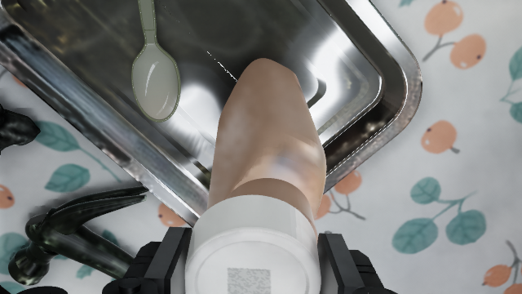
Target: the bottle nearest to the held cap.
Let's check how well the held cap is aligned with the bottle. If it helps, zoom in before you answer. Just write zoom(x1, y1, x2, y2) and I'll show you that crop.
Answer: zoom(160, 44, 410, 294)
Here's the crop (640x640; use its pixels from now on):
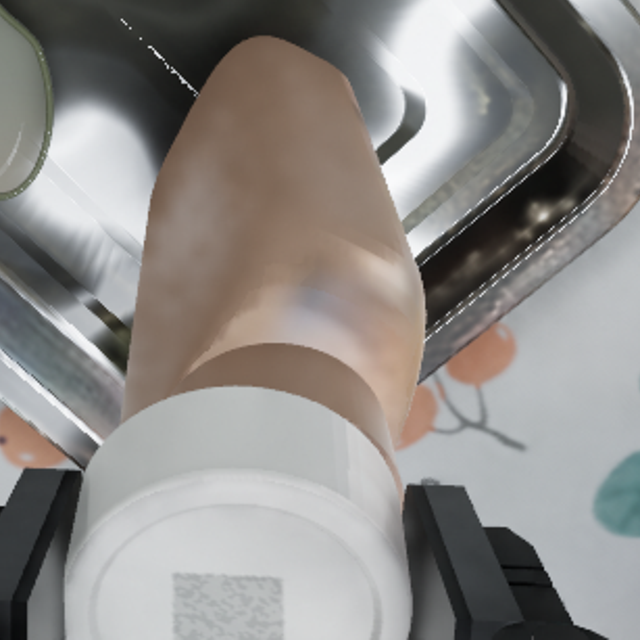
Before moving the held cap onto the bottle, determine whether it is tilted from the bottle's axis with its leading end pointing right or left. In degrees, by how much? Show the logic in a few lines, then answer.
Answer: Leading end at (238, 522)
10 mm back along its center line: (236, 575)
If it were straight, that would be at (239, 571)
The difference has a component of 3.3 px left
At about 8.34 px/mm, that's 3.3 / 8.34 = 0.4 mm
Its tail end leans asin(0.4 / 10) = 2° that way, so its leading end points right
Answer: Right, 2°
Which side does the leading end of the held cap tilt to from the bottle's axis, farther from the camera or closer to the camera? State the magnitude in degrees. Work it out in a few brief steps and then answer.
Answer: If it were straight, the held cap would be seen about 35° from end-on
It's seen about 39° from end-on
Its tail end leans 39 - 35 = 4° farther from the camera, so its leading end points closer to the camera
Answer: Closer, 4°
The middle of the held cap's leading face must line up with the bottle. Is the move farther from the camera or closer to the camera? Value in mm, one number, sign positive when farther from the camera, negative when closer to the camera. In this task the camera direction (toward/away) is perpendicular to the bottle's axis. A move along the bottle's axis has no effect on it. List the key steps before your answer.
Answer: Leading end at (238, 522), bottle at (277, 516)
Gap along the axis ≈ 16.3 mm
Pushed straight on, it lands at (236, 453)
Its miss has a component of 65.4 px closer to the camera
Scale that way ≈ 6.04 px/mm
Offset = 65.4 / 6.04 = 10.8 mm
Answer: 10.8
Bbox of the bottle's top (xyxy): [149, 403, 405, 620]
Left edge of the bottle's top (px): (147, 524)
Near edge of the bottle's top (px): (272, 402)
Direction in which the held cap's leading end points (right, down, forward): [0.00, -0.45, 0.89]
